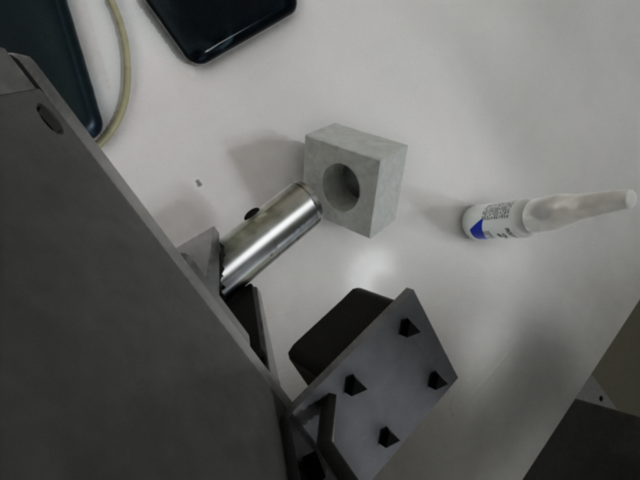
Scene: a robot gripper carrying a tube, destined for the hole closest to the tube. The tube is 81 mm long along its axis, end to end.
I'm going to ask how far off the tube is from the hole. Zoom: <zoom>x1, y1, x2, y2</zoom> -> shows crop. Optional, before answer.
<zoom>190, 70, 440, 320</zoom>
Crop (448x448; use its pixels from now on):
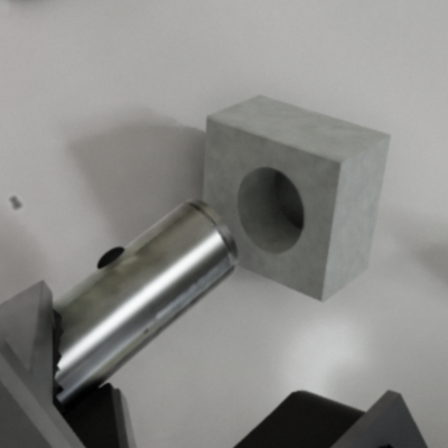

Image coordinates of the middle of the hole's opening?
(269,211)

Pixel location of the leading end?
(212,236)

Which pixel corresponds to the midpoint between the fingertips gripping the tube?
(48,365)

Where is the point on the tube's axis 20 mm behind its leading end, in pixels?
(151,283)

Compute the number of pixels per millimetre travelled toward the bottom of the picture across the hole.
3.7

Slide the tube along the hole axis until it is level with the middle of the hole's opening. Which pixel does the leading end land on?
(266,206)

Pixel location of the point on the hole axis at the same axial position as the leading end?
(215,242)

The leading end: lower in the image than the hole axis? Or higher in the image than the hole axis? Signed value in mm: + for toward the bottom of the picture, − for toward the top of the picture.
-1.7

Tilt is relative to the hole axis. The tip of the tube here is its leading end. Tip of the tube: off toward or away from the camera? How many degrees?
Toward, 21°

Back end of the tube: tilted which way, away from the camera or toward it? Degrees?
Away from the camera, 21°

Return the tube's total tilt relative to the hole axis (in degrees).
22
